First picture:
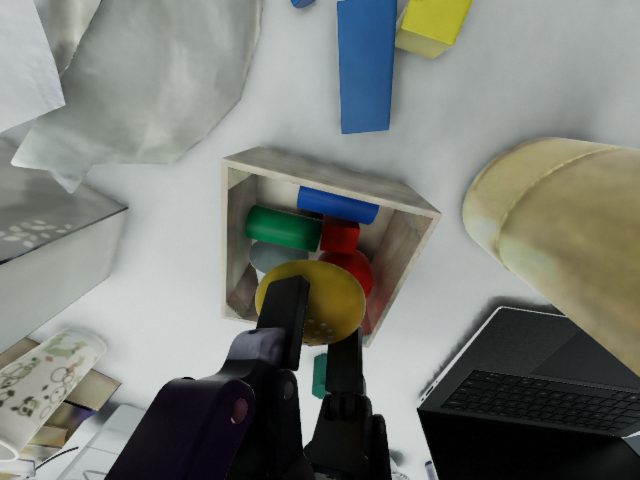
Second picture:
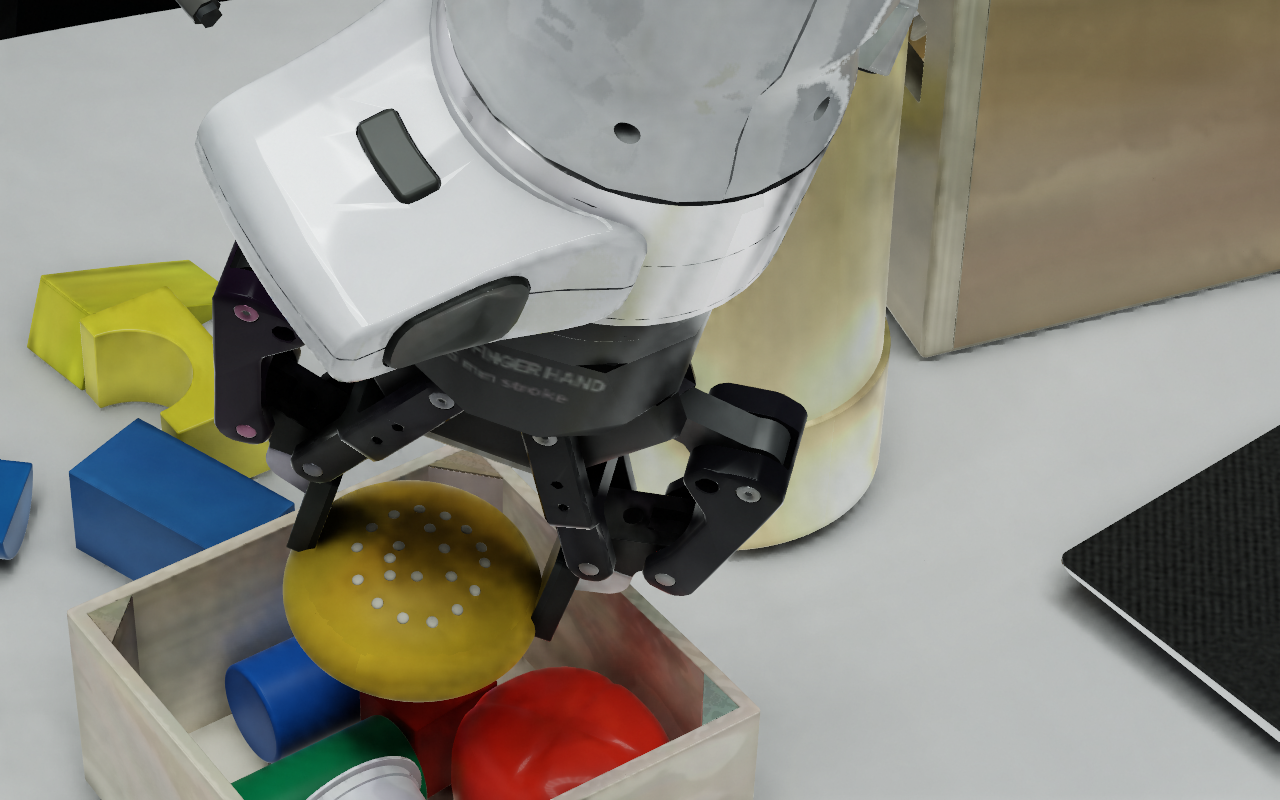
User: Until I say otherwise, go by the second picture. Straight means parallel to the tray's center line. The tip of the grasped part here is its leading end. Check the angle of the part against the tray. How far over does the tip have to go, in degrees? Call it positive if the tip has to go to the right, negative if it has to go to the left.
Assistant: +5°
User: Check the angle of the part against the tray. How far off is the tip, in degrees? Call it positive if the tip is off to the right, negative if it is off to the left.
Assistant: -5°
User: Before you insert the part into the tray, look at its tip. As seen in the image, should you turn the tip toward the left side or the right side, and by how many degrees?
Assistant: The right side, 5 degrees
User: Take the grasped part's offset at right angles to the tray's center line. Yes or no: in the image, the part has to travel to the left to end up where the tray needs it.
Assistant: Yes
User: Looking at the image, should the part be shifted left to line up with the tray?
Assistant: Yes
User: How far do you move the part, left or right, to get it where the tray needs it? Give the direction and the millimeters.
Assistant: 0.8 mm left
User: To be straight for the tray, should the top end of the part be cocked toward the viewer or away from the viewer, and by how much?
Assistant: Away from the viewer, 6°
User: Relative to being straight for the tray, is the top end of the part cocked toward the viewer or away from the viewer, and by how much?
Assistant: Toward the viewer, 6°
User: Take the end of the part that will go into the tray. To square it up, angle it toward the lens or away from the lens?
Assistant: Toward the lens
